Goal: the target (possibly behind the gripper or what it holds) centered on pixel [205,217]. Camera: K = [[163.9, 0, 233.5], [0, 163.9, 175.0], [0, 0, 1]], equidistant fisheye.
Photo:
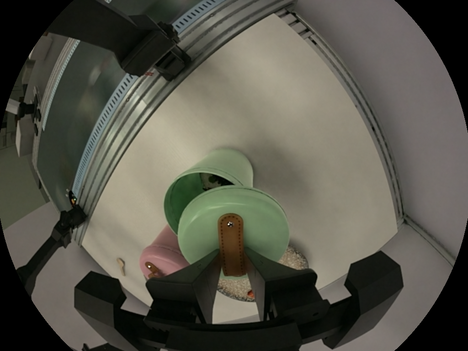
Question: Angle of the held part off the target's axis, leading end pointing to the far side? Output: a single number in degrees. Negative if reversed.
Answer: 0
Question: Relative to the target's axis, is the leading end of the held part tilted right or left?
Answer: left
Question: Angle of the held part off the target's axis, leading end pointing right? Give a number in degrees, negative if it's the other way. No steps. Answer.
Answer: -8
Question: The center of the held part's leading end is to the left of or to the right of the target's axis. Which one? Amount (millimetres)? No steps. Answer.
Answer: 34 mm right
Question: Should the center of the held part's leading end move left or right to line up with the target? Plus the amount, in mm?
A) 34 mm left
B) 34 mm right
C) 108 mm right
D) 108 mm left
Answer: A
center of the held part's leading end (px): (233, 235)
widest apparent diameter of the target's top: 94 px
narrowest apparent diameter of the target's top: 77 px
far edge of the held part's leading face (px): (221, 267)
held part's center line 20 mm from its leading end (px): (234, 248)
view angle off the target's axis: 35 deg
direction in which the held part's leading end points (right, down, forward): [-0.03, -0.33, 0.94]
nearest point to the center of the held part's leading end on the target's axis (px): (202, 224)
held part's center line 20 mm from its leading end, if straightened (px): (231, 248)
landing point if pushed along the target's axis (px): (235, 227)
